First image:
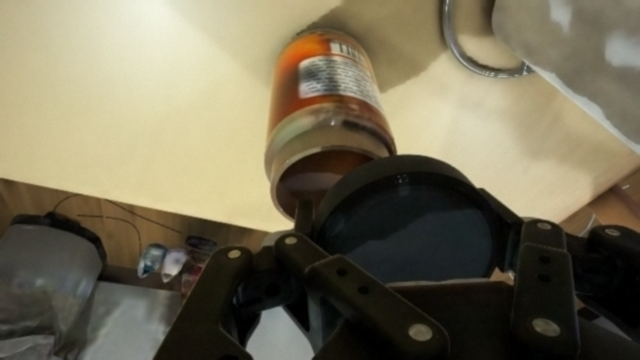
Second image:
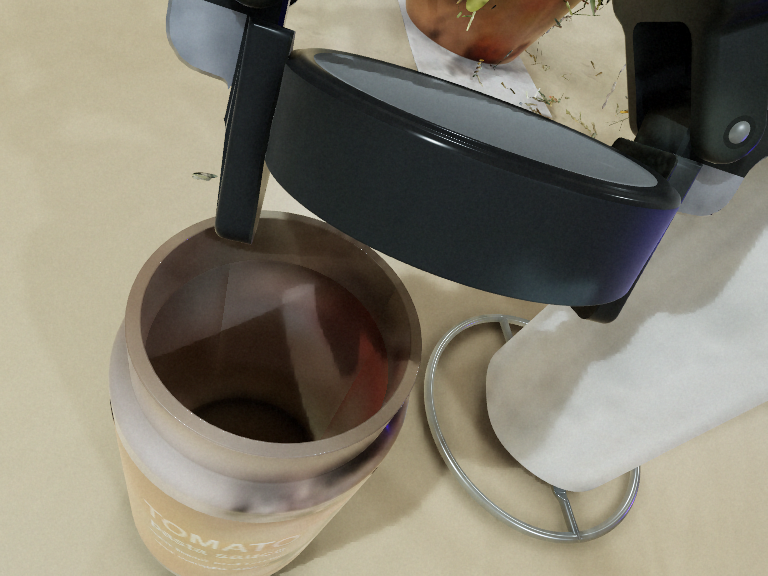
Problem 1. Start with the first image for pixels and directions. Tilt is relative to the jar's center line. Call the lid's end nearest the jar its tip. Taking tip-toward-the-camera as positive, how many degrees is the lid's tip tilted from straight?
-20.3 degrees
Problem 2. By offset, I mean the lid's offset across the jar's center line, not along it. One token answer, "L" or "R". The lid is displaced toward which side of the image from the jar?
R
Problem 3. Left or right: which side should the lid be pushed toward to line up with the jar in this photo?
left
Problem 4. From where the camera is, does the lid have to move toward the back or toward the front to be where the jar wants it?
back
